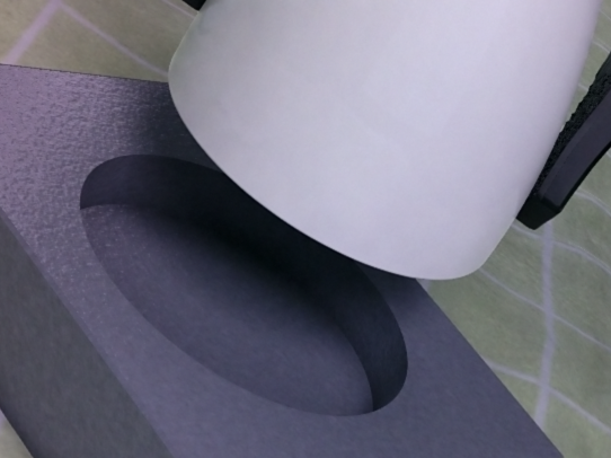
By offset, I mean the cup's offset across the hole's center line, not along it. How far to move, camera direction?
17.1 mm toward the camera.
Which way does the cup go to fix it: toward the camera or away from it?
Toward the camera, 17.1 mm.
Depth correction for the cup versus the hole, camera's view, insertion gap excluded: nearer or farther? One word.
nearer
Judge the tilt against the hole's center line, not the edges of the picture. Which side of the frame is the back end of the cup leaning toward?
Left
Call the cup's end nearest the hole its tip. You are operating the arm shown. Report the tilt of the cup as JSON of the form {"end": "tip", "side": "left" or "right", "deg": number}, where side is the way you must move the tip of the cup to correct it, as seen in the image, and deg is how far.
{"end": "tip", "side": "left", "deg": 1.6}
